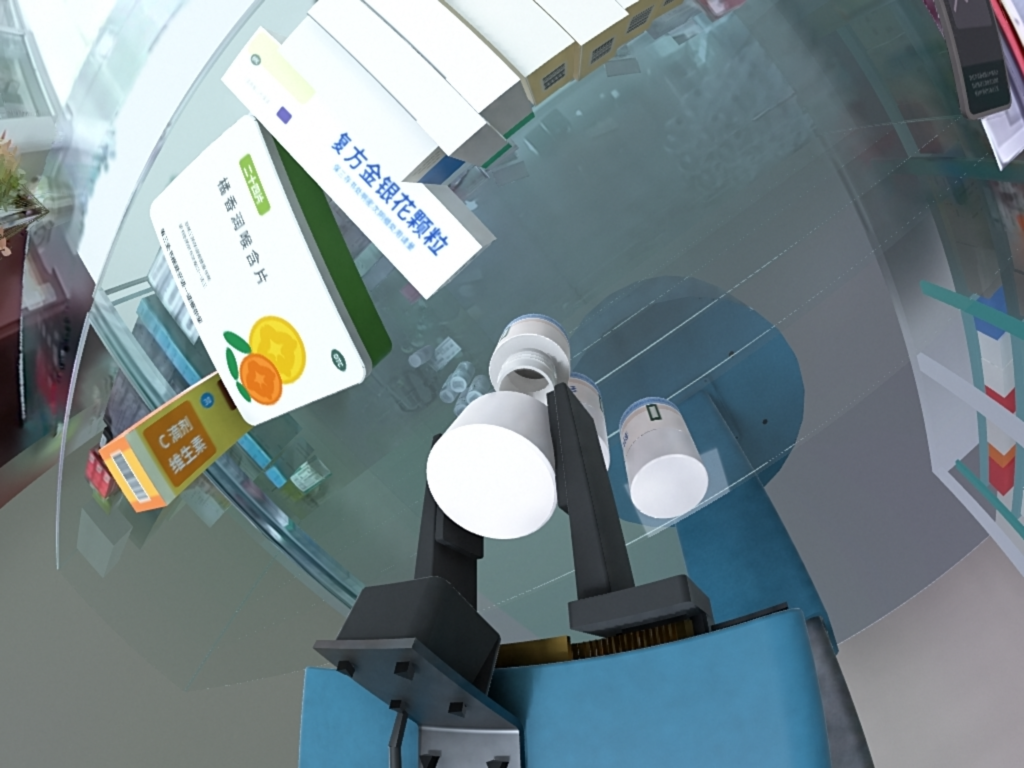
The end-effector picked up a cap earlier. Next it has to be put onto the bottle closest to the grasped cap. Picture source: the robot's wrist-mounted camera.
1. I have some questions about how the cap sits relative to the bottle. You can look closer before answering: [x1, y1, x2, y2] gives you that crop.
[350, 300, 610, 560]
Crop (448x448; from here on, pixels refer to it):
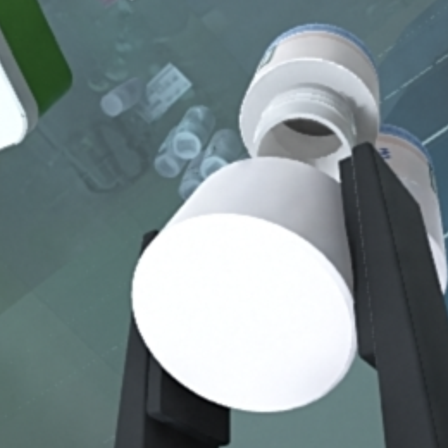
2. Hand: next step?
Swing the cap's rear end 7.6° to the right, pivoting on its leading end. Move the cap 3.2 mm away from the viewer. Then push it straight on.
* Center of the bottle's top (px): (301, 159)
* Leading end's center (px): (277, 250)
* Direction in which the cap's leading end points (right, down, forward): [0.24, -0.34, 0.91]
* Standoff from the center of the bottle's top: 50.3 mm
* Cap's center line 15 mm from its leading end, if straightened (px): (267, 293)
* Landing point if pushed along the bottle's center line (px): (301, 148)
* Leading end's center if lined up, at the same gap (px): (278, 264)
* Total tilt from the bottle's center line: 7.8°
